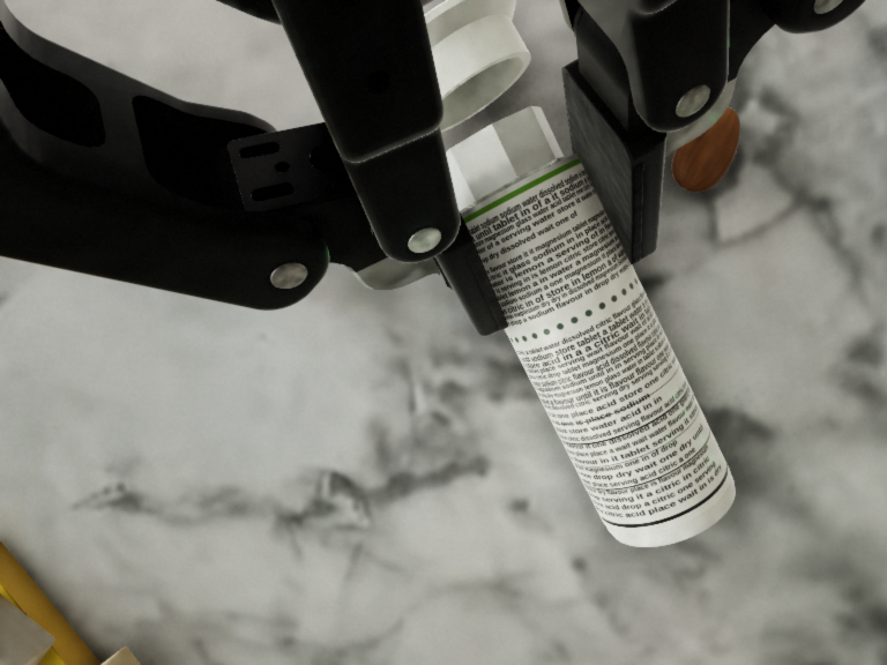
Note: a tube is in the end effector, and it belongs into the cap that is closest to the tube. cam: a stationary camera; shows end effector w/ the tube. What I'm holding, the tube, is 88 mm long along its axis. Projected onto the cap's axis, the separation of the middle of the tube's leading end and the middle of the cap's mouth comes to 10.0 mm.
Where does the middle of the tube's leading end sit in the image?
(486, 135)
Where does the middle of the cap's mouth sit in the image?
(472, 97)
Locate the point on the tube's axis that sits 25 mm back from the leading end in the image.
(542, 247)
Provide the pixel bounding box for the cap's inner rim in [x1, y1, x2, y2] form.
[423, 57, 523, 132]
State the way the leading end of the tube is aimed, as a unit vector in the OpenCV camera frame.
[-0.46, -0.88, -0.12]
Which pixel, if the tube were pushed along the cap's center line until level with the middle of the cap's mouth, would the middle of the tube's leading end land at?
(460, 91)
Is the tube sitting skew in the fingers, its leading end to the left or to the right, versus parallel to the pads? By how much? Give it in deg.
1° left
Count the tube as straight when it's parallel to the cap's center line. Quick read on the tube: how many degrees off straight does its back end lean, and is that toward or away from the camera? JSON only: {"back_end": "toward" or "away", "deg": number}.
{"back_end": "away", "deg": 4}
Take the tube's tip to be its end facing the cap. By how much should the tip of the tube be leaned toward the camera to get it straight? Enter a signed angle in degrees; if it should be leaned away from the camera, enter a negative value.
-4°
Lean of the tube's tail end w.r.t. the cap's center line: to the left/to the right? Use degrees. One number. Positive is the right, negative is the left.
-5
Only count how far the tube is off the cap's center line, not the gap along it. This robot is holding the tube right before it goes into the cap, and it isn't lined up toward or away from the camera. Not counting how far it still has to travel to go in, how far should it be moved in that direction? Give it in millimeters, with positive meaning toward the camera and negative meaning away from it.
-8.8 mm
